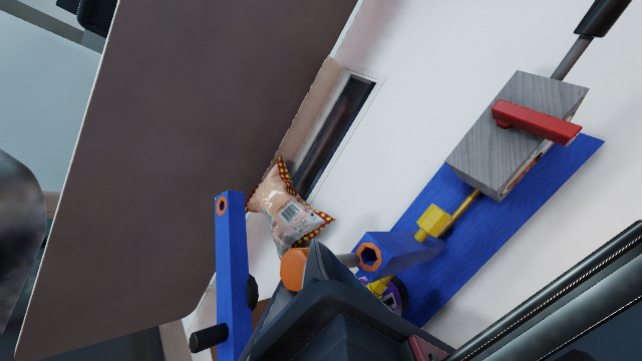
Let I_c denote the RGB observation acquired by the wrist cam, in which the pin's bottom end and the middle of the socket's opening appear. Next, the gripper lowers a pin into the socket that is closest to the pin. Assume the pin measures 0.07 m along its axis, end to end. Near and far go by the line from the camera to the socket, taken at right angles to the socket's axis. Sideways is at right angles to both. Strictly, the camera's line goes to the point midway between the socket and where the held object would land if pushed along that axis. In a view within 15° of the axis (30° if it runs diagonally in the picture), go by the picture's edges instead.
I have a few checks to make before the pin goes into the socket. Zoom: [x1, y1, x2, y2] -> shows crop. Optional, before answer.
[290, 190, 400, 300]
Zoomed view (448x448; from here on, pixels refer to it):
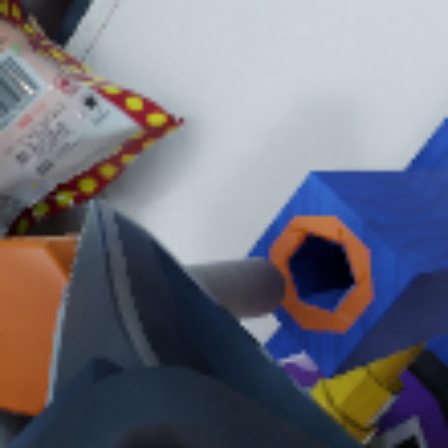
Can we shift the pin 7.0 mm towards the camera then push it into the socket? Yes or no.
No. Swing the pin's rear end 4° away from the camera, pivoting on its leading end. Then make that move, and guide it straight in.
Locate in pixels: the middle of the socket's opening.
[319, 272]
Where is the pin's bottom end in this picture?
[271, 284]
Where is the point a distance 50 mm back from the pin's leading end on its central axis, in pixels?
[110, 310]
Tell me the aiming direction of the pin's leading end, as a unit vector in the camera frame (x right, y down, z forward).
[0.57, 0.20, 0.79]
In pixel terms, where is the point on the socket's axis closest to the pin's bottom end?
[303, 275]
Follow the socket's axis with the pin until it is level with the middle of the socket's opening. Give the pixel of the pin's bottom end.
[287, 281]
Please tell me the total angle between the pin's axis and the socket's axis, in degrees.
4°
